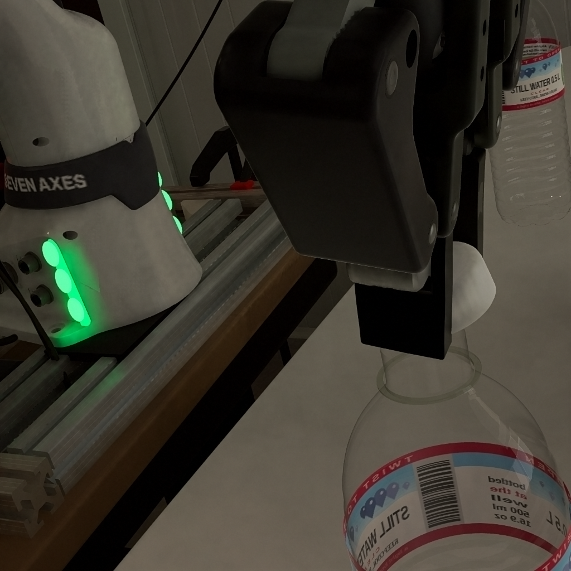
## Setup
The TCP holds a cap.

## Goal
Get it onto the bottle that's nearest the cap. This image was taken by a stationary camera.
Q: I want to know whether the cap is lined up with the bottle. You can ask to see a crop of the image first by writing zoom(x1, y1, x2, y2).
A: zoom(340, 250, 550, 460)
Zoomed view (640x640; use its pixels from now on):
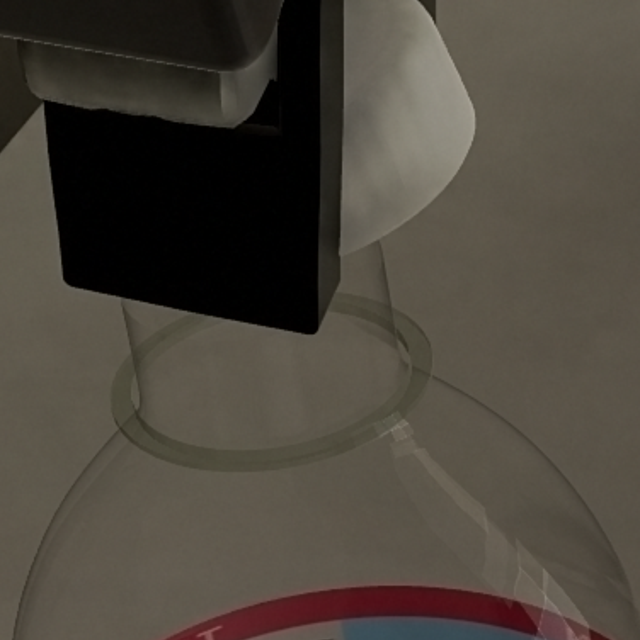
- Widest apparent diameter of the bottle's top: 267 px
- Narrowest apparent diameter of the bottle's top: 130 px

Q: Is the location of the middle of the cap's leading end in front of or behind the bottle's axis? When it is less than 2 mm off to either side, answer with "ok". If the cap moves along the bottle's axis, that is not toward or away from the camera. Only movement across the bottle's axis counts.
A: Behind

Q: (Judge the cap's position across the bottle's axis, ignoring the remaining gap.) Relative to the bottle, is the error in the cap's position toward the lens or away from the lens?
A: Away from the lens
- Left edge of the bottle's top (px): [118, 292]

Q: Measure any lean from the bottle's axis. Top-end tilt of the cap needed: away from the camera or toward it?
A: The top end needs tilting 3° away from the camera.

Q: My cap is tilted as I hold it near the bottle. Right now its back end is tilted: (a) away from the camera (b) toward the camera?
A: b
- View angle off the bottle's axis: 61°

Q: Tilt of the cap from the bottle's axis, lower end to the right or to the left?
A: Right

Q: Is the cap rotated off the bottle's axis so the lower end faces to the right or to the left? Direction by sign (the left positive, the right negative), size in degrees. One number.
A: -13
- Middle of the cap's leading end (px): [315, 174]
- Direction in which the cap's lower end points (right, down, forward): [0.43, 0.80, 0.42]
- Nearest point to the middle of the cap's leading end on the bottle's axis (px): [238, 208]
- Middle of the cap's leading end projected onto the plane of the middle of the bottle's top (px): [326, 235]
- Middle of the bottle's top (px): [249, 270]
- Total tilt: 13°
